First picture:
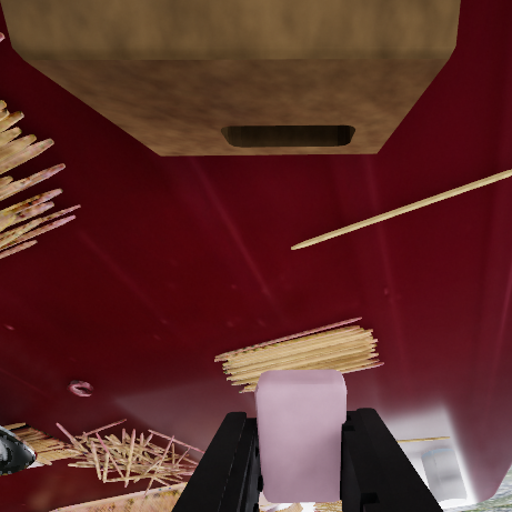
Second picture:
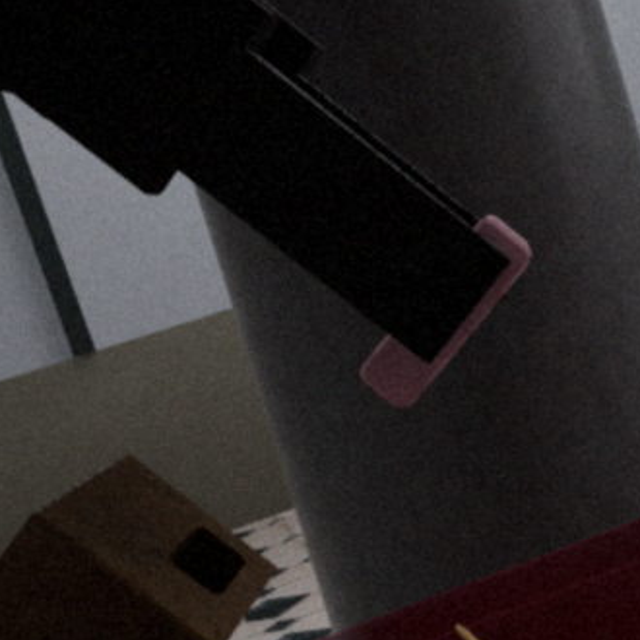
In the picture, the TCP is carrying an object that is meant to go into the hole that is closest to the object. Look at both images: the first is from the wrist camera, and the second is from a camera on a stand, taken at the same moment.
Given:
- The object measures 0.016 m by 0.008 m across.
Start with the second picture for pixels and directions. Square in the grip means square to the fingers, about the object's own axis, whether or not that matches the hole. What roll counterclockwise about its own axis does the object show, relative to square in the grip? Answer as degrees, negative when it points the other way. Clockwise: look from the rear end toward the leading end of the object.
2.3
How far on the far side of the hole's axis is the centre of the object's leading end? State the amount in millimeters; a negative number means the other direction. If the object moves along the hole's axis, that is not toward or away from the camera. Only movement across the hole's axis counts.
0.5
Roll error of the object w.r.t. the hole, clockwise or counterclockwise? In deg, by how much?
1.4 deg counterclockwise
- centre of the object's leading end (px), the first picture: x=300, y=374
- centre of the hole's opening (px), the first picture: x=289, y=137
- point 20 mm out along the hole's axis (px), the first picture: x=294, y=294
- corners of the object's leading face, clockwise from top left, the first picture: x=259, y=367, x=342, y=366, x=346, y=382, x=253, y=383
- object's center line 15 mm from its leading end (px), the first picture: x=302, y=446
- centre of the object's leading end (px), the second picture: x=384, y=386
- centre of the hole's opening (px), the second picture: x=208, y=559
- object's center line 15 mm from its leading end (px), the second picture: x=456, y=298
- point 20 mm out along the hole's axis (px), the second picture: x=294, y=448
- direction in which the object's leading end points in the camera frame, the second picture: [-0.63, 0.74, 0.22]
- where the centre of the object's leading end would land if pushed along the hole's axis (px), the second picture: x=235, y=577
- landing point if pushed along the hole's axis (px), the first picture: x=293, y=147
